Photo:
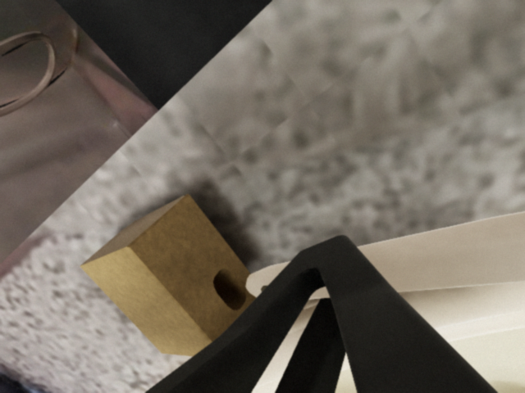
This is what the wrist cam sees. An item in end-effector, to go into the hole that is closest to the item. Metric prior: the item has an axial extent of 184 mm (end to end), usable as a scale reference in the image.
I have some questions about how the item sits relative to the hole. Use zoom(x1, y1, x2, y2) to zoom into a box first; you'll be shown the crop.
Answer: zoom(210, 250, 310, 350)
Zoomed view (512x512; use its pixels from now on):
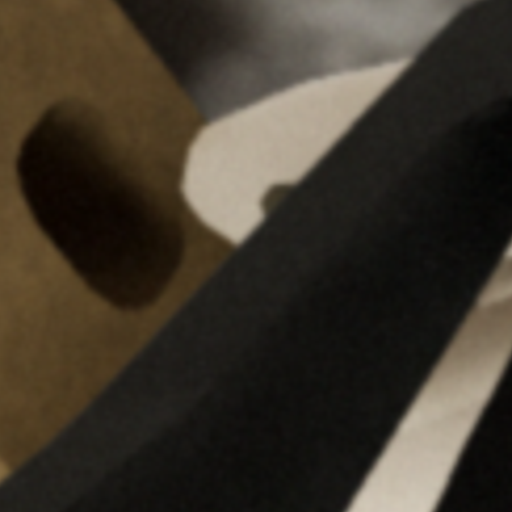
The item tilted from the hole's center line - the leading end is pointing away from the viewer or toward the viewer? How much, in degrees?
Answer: 1 deg toward
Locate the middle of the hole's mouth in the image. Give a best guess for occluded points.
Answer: (104, 203)
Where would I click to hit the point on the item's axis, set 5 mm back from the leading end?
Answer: (259, 185)
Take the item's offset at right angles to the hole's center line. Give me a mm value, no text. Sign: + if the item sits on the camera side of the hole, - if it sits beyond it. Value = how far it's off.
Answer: -4.9
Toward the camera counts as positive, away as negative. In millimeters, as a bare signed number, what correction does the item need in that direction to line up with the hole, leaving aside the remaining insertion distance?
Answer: 4.9
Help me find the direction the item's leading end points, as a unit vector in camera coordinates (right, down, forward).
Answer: [-0.70, 0.28, 0.66]
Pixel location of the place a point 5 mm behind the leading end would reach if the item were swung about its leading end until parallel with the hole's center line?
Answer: (257, 187)
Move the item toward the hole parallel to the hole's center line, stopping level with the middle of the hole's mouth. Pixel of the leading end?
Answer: (161, 199)
